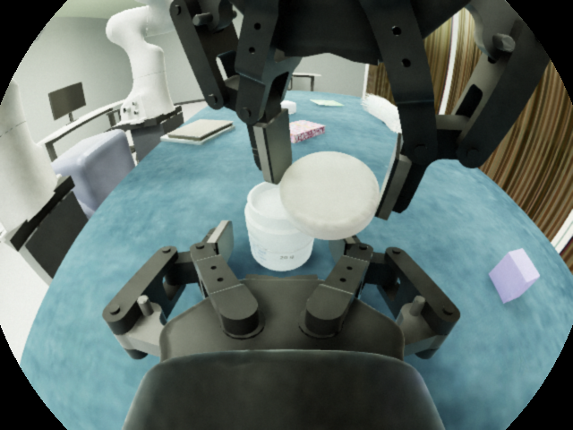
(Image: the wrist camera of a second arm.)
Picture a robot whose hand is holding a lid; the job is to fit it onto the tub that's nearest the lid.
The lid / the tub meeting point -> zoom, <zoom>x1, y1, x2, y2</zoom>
<zoom>230, 90, 480, 340</zoom>
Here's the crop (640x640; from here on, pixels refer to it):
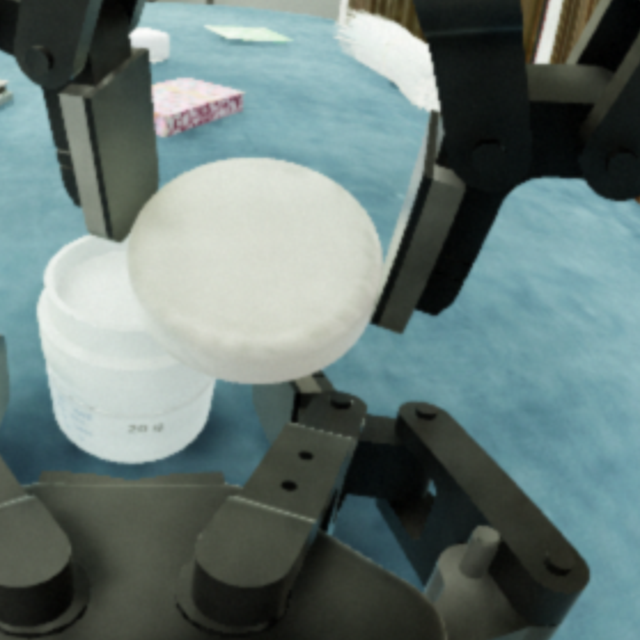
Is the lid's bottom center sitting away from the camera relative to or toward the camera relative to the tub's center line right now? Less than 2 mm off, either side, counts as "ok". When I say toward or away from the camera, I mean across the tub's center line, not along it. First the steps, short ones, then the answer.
Bottom at (254, 273), tub at (133, 272)
Gap along the axis ≈ 9.2 mm
Pushed straight on, it lands at (248, 305)
Its miss has a component of 22.0 px toward the camera
Scale that way ≈ 2.46 px/mm
Offset = 22.0 / 2.46 = 8.9 mm
Answer: toward
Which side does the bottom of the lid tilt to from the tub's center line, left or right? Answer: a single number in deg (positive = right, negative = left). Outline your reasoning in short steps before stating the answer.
Bottom at (254, 273)
10 mm back along its center line: (255, 244)
If it were straight, that would be at (260, 235)
The difference has a component of 5.5 px left
At about 4.68 px/mm, that's 5.5 / 4.68 = 1.2 mm
Its rear end leans asin(1.2 / 10) = 7° that way, so its bottom points right
Answer: 7
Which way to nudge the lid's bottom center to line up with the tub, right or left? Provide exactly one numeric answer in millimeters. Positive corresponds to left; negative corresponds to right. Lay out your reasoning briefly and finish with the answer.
Bottom at (254, 273), tub at (133, 272)
Gap along the axis ≈ 9.2 mm
Pushed straight on, it lands at (248, 305)
Its miss has a component of 118.3 px right
Scale that way ≈ 4.17 px/mm
Offset = 118.3 / 4.17 = 28.4 mm
Answer: 28.4
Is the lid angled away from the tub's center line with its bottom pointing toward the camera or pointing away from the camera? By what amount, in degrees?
away, 18°
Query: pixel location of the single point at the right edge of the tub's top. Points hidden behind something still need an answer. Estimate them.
(221, 280)
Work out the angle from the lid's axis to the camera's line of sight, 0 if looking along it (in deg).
38°
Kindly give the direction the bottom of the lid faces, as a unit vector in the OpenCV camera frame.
[0.13, 0.54, 0.83]
